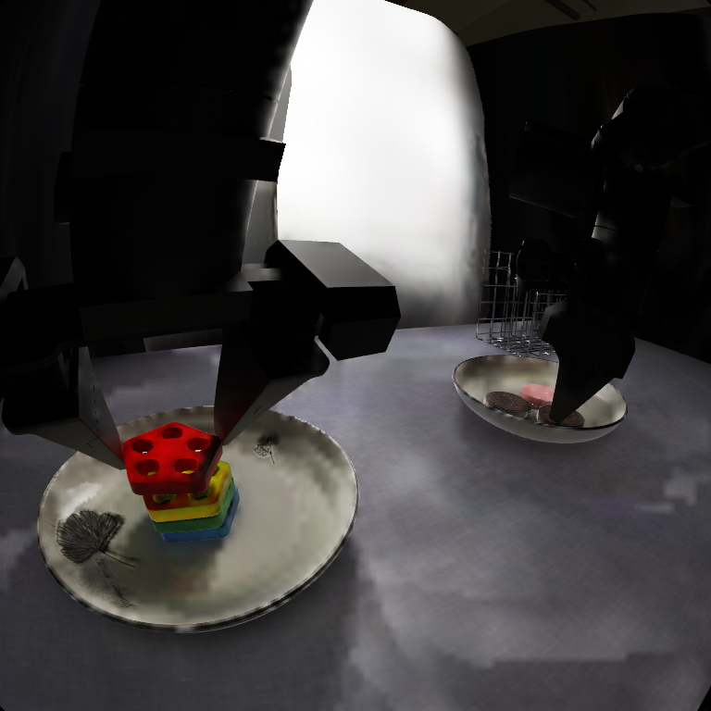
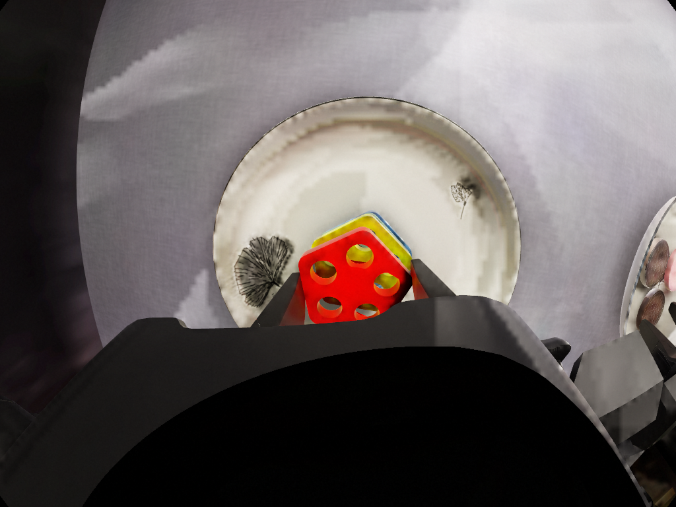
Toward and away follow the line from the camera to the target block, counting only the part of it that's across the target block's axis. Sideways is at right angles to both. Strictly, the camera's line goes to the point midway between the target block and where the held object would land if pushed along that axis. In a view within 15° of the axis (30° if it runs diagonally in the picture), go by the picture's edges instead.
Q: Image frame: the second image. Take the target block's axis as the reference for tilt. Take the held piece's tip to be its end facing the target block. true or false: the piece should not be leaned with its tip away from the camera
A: false
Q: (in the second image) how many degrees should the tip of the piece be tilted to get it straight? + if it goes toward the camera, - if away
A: -3.3°
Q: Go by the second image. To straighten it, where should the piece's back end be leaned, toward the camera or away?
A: It should be leaned toward the camera.
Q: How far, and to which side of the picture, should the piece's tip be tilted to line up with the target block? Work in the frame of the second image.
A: 2.8° to the right
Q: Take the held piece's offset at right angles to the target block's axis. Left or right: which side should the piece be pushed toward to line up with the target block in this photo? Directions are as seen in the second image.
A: right
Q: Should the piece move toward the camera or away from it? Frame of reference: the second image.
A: toward
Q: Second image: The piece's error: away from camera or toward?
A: Away from the camera.
